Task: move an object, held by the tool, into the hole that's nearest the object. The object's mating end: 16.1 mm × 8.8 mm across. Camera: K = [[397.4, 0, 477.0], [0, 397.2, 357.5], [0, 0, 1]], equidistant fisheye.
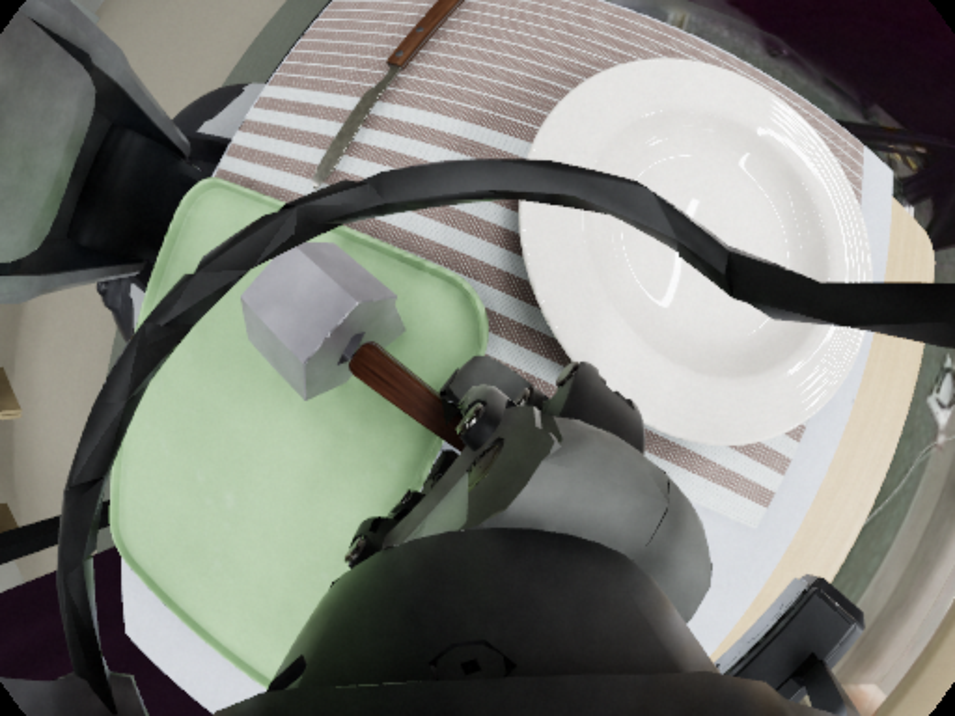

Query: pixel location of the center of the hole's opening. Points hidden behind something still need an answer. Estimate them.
[350, 348]
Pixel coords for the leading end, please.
[356, 352]
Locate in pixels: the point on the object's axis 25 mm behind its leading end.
[402, 387]
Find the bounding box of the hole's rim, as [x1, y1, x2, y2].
[337, 332, 365, 364]
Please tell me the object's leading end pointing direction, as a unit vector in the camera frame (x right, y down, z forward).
[-0.79, -0.61, -0.12]
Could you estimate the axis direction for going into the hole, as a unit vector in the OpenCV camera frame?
[-0.76, -0.64, 0.11]
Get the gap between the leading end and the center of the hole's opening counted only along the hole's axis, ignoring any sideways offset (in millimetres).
3.4
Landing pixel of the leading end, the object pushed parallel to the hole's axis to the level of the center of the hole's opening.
[351, 347]
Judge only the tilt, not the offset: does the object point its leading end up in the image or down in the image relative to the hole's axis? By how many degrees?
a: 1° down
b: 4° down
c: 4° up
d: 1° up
b
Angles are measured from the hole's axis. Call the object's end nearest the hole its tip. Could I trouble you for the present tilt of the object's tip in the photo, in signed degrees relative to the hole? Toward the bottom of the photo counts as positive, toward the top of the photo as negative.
+4°
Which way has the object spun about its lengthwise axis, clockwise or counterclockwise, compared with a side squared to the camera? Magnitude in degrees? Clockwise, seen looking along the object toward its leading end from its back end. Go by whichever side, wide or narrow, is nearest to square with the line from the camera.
21° counterclockwise
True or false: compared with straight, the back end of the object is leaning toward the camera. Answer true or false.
false
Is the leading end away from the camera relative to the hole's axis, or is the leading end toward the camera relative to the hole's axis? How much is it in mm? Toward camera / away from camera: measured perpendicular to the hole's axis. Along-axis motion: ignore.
Unclear from this view: somewhere between 8.0 mm toward and 2.0 mm away. I'd look again from closer, or from another side.
